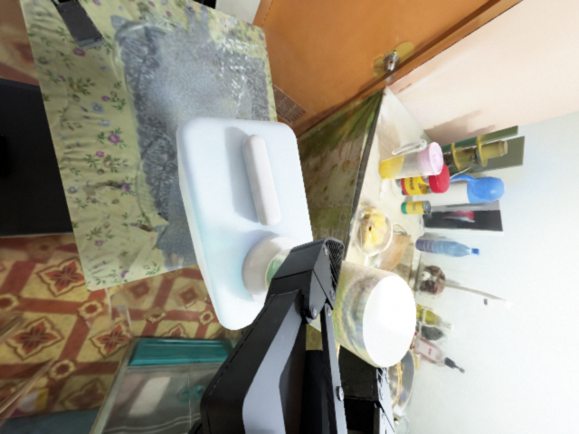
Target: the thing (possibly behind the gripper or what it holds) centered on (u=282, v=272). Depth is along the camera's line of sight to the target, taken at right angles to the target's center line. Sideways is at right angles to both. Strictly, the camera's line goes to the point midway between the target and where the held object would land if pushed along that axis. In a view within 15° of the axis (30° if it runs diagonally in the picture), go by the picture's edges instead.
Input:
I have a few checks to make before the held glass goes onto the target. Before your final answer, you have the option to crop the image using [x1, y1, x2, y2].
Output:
[220, 200, 440, 420]
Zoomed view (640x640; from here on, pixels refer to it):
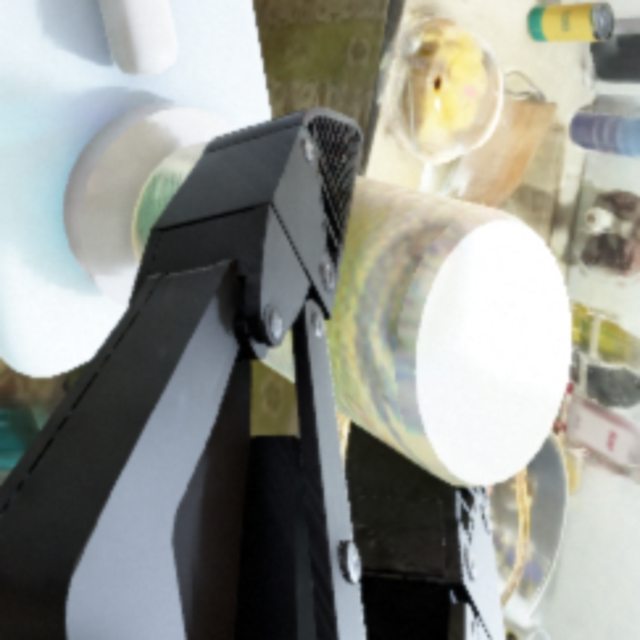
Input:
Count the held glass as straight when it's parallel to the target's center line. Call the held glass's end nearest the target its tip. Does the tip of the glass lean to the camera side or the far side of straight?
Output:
It leans to the far side, by 5°.
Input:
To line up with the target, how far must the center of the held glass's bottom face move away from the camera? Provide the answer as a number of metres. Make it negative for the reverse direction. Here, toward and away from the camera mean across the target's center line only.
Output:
+0.0023
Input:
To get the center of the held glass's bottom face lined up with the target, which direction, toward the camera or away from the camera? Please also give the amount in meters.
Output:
away, 0.0023 m
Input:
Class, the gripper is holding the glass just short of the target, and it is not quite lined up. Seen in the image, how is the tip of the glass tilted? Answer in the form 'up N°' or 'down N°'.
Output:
down 2°
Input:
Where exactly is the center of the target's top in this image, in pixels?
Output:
(181, 210)
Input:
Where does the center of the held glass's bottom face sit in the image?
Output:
(207, 222)
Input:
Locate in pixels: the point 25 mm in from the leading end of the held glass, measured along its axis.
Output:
(238, 235)
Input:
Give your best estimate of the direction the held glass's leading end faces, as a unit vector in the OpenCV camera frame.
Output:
[-0.47, 0.08, 0.88]
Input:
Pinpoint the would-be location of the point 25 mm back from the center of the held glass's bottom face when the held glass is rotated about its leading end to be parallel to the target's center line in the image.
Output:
(241, 240)
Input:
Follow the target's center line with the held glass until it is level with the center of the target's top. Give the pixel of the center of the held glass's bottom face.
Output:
(179, 206)
